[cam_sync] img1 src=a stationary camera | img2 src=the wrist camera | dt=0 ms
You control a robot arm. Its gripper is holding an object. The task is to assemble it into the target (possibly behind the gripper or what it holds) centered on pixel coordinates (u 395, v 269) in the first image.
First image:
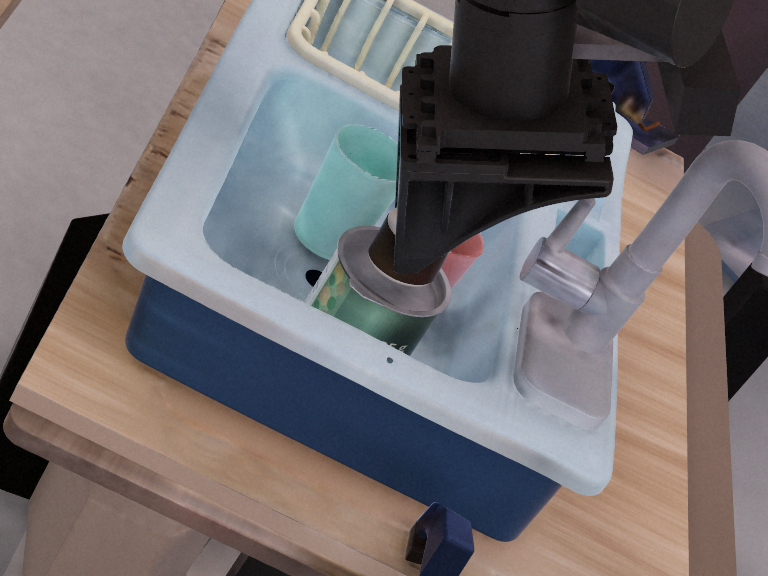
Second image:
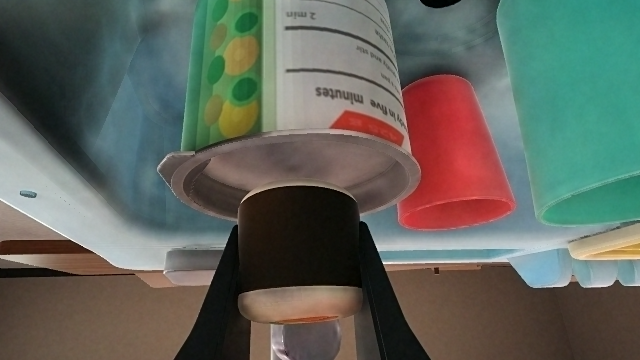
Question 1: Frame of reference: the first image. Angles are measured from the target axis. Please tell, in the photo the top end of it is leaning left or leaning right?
left
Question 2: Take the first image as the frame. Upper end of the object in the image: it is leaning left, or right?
left
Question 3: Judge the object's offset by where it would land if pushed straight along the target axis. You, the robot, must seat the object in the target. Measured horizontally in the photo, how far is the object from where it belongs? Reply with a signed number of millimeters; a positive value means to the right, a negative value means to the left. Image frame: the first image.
+2 mm
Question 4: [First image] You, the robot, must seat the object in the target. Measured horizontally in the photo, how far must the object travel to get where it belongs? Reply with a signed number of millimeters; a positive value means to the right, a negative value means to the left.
-2 mm
